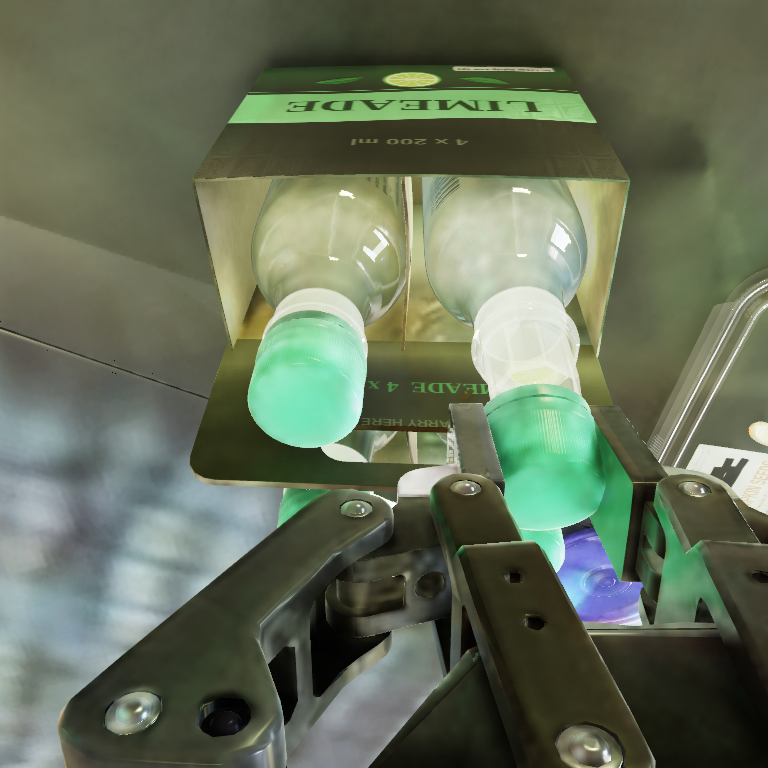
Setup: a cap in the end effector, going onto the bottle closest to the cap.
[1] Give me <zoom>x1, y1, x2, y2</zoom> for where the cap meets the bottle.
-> <zoom>400, 320, 600, 520</zoom>
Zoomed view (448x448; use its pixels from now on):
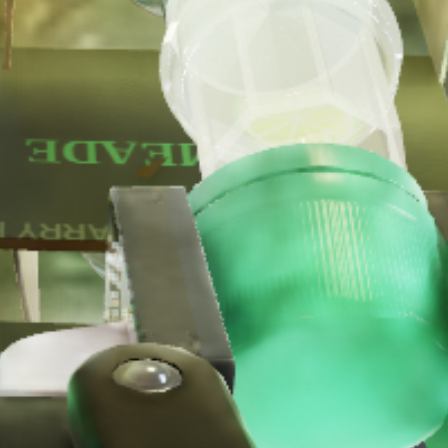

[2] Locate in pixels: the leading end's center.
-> (298, 228)

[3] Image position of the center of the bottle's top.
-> (304, 177)

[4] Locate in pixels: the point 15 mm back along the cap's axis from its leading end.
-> (318, 350)

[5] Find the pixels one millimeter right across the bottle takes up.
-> 10.3

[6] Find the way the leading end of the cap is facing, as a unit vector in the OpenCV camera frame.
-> [0.01, -0.72, 0.69]

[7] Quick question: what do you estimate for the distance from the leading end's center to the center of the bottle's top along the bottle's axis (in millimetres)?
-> 2

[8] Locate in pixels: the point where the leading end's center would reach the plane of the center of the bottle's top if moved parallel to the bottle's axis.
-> (295, 215)

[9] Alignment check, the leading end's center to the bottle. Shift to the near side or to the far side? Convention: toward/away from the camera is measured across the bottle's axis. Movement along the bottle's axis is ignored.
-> near side

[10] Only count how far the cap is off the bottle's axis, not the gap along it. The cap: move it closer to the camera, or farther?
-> Closer

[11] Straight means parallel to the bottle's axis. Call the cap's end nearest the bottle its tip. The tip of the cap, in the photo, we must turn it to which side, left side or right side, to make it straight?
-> left

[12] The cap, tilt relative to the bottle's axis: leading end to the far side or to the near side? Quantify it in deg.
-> 9° to the near side

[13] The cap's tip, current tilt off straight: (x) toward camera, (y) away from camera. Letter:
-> x
